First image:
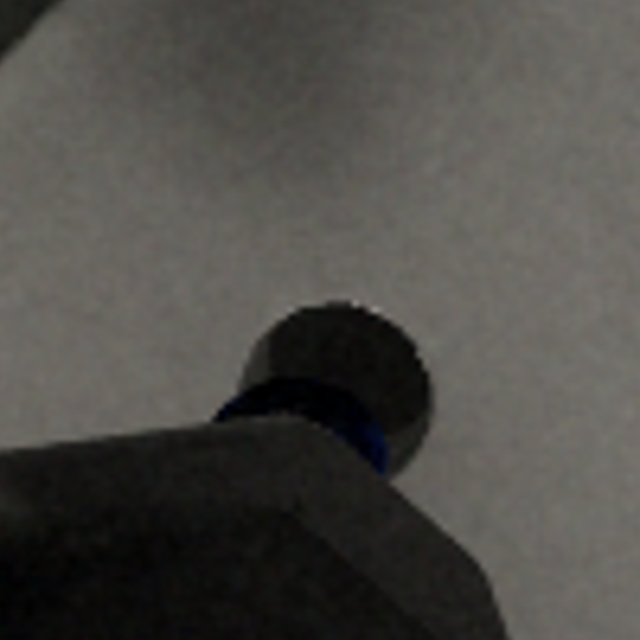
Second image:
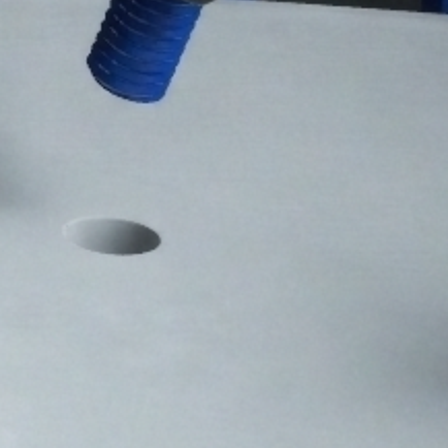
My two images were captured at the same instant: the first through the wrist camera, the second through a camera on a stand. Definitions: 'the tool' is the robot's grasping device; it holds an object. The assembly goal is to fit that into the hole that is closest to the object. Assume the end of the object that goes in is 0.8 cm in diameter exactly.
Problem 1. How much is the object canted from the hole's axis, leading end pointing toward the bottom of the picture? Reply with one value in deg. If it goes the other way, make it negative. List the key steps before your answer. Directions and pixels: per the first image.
Leading end at (295, 454)
10 mm back along its center line: (276, 570)
If it were straight, that would be at (272, 499)
The difference has a component of 74.0 px toward the bottom of the picture
At about 23.81 px/mm, that's 74.0 / 23.81 = 3.1 mm
Its tail end leans asin(3.1 / 10) = 18° that way, so its leading end points toward the top of the picture
So: -18
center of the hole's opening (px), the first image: (335, 398)
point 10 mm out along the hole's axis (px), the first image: (315, 436)
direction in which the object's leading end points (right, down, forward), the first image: [0.06, -0.36, 0.93]
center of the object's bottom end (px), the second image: (125, 78)
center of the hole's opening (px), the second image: (112, 234)
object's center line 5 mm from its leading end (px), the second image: (143, 34)
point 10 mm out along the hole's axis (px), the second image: (123, 136)
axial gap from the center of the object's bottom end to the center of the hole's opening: 15.8 mm
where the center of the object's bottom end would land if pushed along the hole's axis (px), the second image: (107, 234)
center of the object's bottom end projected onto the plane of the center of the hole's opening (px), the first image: (328, 392)
